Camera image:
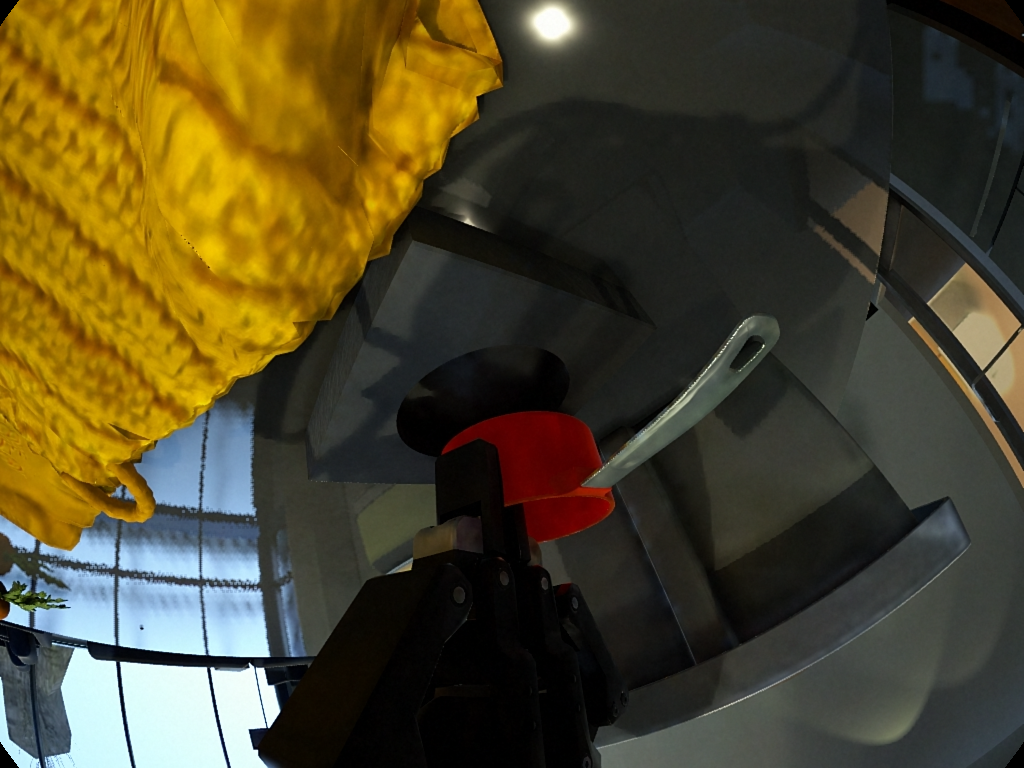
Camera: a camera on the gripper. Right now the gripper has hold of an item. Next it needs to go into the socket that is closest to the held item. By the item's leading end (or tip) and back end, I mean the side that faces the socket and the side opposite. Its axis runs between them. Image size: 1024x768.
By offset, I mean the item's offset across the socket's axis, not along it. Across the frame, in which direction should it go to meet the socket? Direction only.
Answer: left
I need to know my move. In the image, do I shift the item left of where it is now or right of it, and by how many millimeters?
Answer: Left of it, 5 mm
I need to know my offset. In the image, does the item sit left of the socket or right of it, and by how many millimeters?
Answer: Right of it, 5 mm
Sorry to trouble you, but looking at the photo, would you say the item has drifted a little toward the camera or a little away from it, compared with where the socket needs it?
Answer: away
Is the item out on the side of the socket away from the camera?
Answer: Yes
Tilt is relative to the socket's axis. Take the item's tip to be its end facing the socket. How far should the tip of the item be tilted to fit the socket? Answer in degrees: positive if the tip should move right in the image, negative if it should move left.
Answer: -10.0°
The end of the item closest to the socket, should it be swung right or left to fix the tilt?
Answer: It should be swung left.
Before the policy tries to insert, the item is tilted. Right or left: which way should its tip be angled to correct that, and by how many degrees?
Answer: Left, 10.0 degrees
